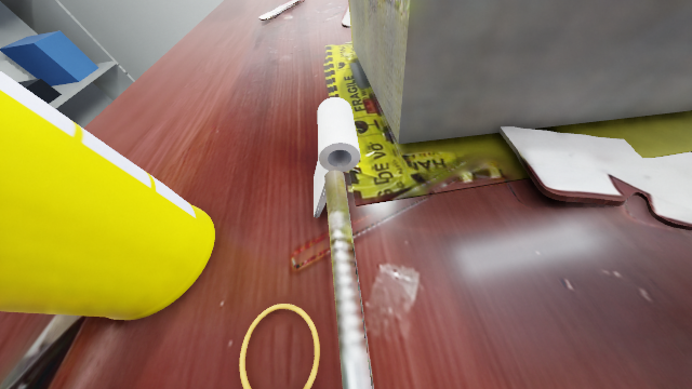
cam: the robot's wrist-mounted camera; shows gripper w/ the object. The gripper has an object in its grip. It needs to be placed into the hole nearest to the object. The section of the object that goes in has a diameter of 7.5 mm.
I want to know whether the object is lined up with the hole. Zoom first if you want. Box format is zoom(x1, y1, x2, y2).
zoom(270, 120, 400, 250)
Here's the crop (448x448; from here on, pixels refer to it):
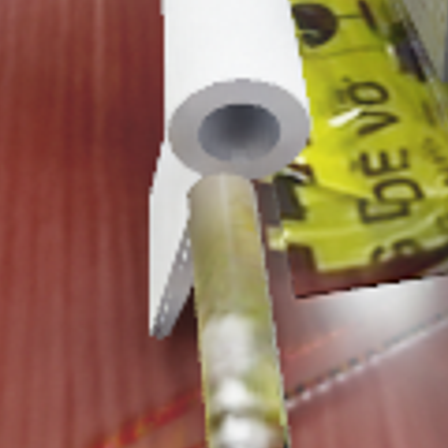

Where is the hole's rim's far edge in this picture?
(241, 162)

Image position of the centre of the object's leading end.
(220, 193)

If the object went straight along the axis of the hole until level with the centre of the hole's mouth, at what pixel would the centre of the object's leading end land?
(216, 134)

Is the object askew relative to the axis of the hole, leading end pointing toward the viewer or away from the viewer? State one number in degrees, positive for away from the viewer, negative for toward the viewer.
-6

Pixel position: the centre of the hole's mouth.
(239, 134)

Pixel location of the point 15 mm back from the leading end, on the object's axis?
(236, 320)

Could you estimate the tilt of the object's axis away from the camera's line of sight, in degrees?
56

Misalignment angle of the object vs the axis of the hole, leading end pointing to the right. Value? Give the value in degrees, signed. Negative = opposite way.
-2

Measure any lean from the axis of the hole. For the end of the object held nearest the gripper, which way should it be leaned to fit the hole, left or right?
left

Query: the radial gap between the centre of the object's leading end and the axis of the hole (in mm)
2.7
